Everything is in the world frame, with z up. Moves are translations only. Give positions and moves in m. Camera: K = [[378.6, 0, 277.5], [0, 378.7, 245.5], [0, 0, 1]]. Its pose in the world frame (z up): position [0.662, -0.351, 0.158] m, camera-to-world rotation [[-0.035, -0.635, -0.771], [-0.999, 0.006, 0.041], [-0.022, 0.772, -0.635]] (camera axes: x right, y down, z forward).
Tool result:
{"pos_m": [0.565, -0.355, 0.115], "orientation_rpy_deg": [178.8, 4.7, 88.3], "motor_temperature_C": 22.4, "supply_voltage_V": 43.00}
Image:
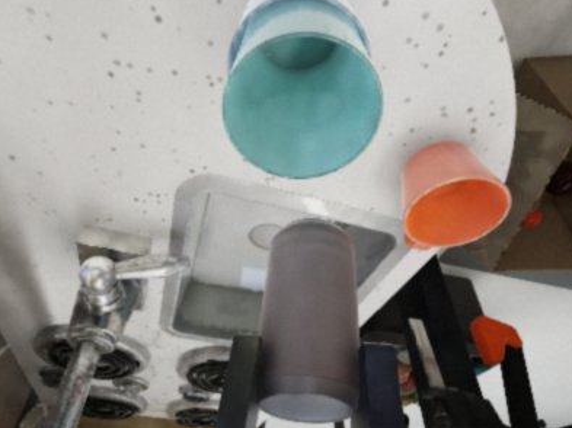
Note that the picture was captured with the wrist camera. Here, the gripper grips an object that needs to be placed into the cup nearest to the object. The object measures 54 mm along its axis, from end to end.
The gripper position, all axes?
[0.565, -0.355, 0.115]

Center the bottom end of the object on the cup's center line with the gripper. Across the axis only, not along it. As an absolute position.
[0.599, -0.352, 0.115]
